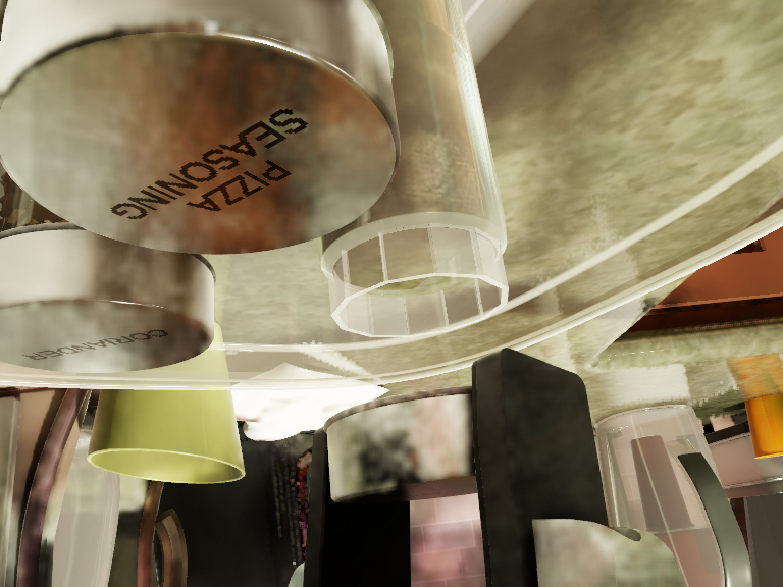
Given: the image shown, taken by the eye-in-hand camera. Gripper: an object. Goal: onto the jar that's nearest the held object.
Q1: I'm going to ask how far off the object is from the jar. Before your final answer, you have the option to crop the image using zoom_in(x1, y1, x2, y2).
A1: zoom_in(220, 217, 590, 587)
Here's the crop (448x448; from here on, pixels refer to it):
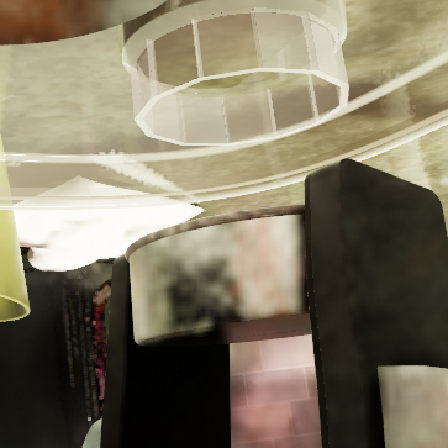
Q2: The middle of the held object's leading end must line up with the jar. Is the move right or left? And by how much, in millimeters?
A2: 0.5 mm left
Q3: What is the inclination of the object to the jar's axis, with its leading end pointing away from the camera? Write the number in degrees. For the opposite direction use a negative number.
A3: 1
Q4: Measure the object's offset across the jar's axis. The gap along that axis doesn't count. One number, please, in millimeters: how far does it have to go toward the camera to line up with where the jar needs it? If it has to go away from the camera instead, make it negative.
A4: -2.1 mm
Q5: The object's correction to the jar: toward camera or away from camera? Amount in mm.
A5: Away from camera, 2.1 mm.
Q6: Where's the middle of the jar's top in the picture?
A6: [243, 112]
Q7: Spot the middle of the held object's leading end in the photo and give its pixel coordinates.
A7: [264, 238]
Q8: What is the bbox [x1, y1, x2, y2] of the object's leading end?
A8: [124, 202, 404, 266]
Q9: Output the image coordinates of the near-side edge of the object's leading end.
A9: [260, 207]
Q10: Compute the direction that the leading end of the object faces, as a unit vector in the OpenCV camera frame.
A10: [-0.10, -0.92, 0.38]
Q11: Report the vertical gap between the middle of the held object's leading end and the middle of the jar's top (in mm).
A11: 22.7
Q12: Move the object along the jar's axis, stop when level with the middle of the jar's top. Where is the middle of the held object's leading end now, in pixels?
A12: [245, 107]
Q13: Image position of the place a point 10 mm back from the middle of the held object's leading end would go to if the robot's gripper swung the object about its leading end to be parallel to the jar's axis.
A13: [273, 302]
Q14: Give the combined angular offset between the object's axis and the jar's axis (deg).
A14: 1
